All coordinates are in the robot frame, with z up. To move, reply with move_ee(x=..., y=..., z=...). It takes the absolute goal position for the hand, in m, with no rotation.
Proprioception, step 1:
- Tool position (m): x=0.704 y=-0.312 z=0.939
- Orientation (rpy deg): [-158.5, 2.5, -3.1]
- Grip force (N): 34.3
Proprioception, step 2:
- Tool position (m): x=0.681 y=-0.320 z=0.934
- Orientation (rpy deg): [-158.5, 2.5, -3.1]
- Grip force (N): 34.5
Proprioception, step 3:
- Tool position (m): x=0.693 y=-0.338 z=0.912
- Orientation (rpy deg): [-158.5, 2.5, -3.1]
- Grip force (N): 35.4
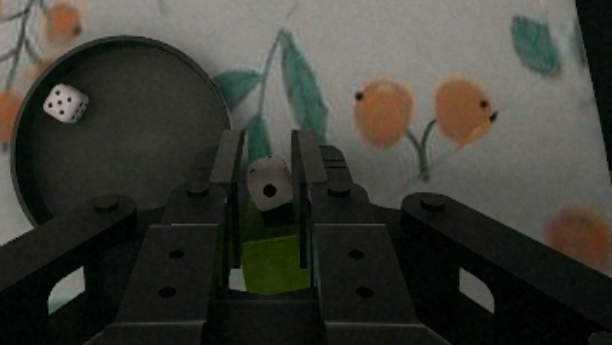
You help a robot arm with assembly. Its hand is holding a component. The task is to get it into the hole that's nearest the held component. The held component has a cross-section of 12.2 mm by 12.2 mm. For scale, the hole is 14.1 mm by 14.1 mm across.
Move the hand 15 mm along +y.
move_ee(x=0.693, y=-0.323, z=0.912)

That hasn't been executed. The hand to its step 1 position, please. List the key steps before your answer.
Now at x=0.693 y=-0.338 z=0.912
Move by x=0.011 y=0.026 z=0.027
x: 0.693 + 0.011 = 0.704
y: -0.338 + 0.026 = -0.312
z: 0.912 + 0.027 = 0.939
=> move_ee(x=0.704, y=-0.312, z=0.939)

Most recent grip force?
35.4 N
